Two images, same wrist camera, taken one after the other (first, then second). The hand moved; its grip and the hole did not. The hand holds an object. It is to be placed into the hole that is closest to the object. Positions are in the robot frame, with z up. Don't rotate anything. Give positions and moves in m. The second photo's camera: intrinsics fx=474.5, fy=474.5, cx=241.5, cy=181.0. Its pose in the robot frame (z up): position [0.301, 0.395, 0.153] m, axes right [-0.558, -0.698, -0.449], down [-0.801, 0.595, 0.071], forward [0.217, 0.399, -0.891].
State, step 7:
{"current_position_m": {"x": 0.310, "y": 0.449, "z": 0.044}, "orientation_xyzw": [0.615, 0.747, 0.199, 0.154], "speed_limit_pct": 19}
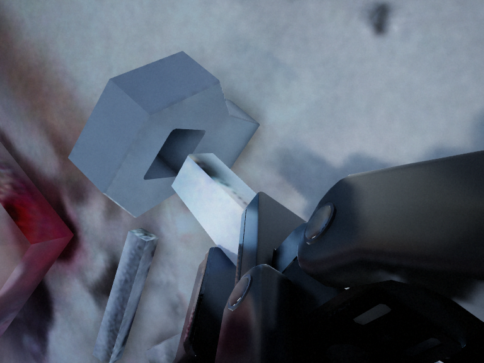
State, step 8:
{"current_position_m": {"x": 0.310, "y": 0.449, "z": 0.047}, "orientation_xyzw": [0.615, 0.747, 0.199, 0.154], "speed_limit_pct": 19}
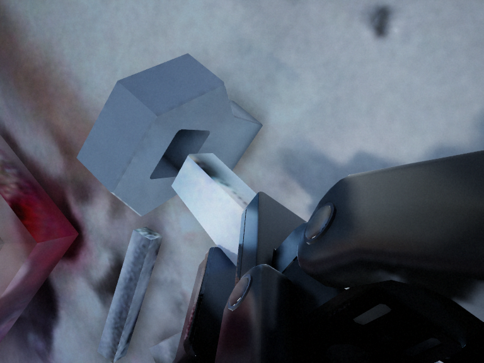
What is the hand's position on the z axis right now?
0.047

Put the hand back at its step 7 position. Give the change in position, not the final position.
{"x": 0.000, "y": 0.000, "z": -0.003}

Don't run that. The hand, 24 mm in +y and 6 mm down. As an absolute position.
{"x": 0.310, "y": 0.473, "z": 0.041}
